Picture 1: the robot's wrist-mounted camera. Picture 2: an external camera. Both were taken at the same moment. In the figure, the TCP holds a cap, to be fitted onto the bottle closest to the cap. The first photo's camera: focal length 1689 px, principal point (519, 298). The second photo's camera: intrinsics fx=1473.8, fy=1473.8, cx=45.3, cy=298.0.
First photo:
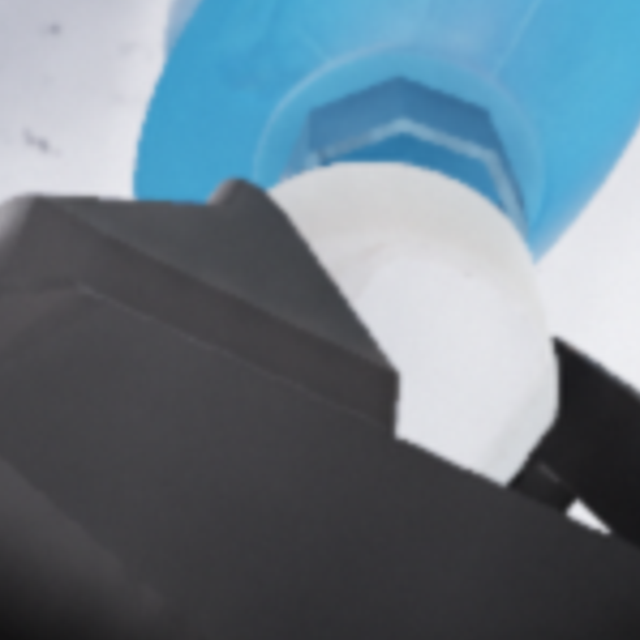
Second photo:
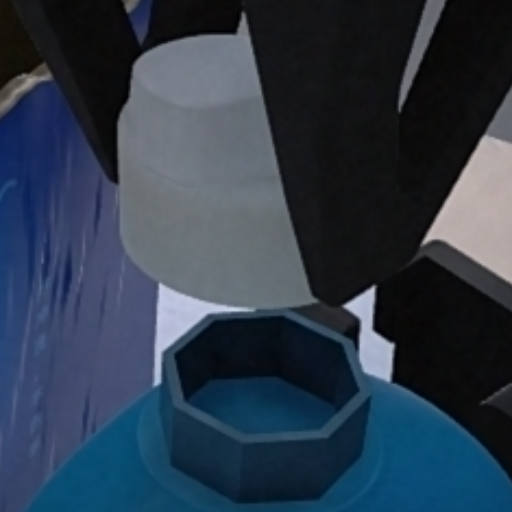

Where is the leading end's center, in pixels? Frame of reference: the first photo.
(371, 312)

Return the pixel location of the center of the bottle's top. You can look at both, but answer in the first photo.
(402, 235)

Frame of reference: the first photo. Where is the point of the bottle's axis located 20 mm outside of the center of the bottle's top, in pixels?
(411, 336)

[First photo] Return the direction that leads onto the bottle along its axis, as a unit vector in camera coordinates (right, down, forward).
[-0.10, -0.51, 0.85]

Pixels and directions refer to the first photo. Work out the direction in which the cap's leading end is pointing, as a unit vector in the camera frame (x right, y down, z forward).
[-0.09, -0.50, 0.86]

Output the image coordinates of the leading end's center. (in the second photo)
(252, 227)

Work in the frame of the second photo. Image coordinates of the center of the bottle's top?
(265, 372)

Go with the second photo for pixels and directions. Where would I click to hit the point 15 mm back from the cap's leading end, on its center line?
(260, 118)

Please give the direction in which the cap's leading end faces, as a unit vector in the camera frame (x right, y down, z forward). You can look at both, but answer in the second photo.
[0.02, 0.79, 0.61]

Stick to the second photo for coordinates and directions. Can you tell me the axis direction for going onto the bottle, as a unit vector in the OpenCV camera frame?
[0.01, 0.78, 0.62]

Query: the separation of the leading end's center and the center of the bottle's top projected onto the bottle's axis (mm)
19.9 mm

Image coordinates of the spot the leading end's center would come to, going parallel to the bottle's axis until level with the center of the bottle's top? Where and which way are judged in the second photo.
(240, 353)

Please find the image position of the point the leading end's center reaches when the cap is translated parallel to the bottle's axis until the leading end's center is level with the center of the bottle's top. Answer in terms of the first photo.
(366, 213)

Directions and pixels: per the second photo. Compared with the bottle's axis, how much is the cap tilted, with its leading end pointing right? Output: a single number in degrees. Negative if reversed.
+1

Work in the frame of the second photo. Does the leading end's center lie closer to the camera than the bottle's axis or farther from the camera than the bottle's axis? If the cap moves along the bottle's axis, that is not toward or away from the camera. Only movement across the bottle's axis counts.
Farther

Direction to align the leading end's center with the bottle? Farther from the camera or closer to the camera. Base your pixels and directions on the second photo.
Closer

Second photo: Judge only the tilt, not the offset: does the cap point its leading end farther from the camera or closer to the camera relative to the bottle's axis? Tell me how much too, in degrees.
0 degrees

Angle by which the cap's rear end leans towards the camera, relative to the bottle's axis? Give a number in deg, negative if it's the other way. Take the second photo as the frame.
0

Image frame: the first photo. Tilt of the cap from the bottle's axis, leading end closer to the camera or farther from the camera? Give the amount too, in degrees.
0 degrees
